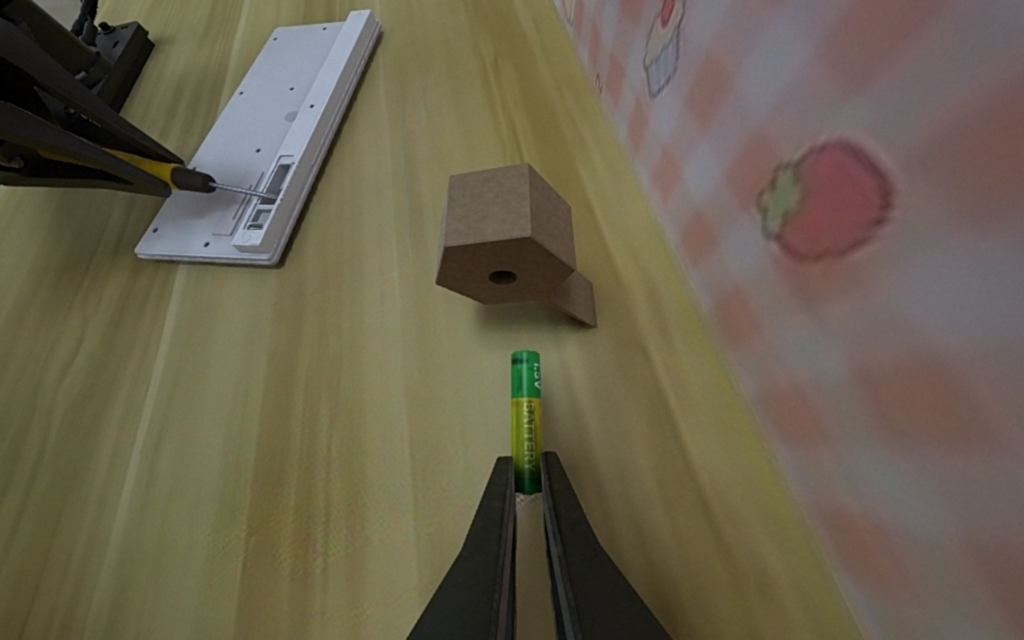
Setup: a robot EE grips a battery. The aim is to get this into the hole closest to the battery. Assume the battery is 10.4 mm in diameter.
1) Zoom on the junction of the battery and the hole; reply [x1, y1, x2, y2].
[410, 220, 660, 470]
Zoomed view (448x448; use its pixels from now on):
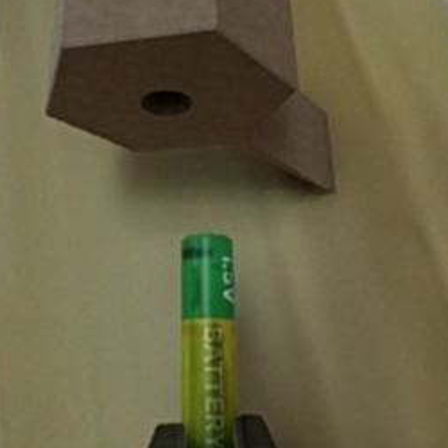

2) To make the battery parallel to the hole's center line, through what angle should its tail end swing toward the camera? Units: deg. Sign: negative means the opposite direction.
+1

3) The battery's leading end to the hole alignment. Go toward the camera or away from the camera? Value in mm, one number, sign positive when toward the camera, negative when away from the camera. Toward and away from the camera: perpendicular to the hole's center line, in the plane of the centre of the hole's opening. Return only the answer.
+1.7

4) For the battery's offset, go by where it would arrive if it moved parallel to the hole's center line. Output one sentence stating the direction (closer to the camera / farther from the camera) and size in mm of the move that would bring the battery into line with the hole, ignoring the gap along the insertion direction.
Move it 1.7 mm closer to the camera.

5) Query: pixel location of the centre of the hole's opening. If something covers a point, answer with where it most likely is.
(166,103)

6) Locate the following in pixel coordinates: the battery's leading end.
(206,238)

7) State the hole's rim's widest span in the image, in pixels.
53

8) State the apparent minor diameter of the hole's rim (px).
25

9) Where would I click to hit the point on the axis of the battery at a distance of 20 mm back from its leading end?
(208,343)

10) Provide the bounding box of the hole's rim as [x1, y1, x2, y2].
[140, 90, 192, 115]

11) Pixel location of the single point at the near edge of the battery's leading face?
(207,232)

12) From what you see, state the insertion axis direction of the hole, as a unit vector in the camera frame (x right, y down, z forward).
[-0.01, -0.94, 0.35]

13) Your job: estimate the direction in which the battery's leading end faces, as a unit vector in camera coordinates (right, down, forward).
[0.00, -0.94, 0.34]

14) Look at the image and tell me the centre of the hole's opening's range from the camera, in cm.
11.8 cm

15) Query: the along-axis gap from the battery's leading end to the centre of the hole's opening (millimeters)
29.8

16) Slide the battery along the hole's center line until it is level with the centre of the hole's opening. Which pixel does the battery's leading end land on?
(203,106)

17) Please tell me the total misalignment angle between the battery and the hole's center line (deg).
1
